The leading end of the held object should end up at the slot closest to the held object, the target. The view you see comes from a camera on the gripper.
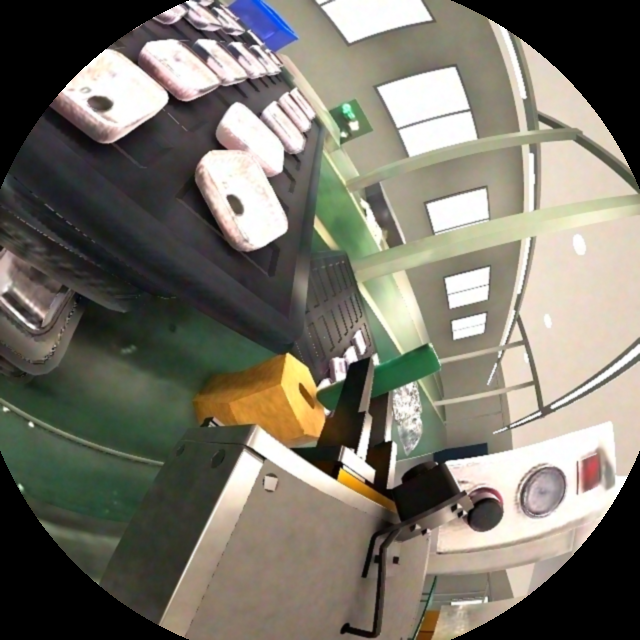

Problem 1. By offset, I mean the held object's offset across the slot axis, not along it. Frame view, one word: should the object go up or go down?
up
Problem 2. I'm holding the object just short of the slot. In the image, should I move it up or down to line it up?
up
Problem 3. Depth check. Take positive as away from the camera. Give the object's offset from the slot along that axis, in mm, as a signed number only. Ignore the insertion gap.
+17.9
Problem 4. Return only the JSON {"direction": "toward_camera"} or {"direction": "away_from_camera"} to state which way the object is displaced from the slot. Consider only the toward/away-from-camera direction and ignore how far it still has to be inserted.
{"direction": "away_from_camera"}
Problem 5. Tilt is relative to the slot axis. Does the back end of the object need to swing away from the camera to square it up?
Yes
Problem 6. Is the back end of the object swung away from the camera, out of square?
No
